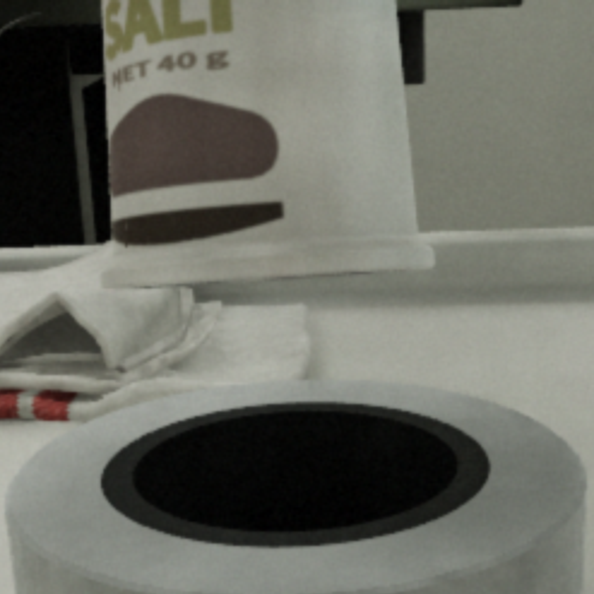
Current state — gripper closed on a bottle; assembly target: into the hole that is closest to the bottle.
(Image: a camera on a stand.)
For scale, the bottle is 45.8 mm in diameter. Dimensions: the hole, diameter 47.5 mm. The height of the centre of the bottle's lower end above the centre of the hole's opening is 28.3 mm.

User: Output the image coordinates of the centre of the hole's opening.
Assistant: (295, 463)

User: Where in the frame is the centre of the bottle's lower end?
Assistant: (268, 279)

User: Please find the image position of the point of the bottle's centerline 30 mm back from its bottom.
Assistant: (252, 59)

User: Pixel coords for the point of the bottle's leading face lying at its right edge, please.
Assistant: (433, 268)

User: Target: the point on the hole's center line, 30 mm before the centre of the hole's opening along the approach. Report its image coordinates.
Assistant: (286, 263)

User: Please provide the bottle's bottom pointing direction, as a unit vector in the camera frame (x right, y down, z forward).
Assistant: [0.07, 0.99, 0.08]

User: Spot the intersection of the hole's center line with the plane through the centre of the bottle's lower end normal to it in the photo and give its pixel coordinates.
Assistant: (287, 275)

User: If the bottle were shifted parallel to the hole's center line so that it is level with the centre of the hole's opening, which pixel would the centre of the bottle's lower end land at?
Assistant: (277, 470)

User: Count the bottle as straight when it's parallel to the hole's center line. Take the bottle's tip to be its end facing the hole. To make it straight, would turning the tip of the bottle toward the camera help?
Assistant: No

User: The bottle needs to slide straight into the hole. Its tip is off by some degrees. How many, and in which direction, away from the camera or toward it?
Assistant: 13 degrees, toward the camera.

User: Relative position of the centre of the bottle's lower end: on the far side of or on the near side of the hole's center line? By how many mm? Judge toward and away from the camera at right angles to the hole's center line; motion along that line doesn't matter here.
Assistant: Near side, 2 mm

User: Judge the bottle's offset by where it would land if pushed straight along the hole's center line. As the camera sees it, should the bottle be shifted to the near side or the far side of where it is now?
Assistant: the far side

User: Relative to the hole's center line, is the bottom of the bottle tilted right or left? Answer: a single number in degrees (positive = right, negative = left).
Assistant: 1
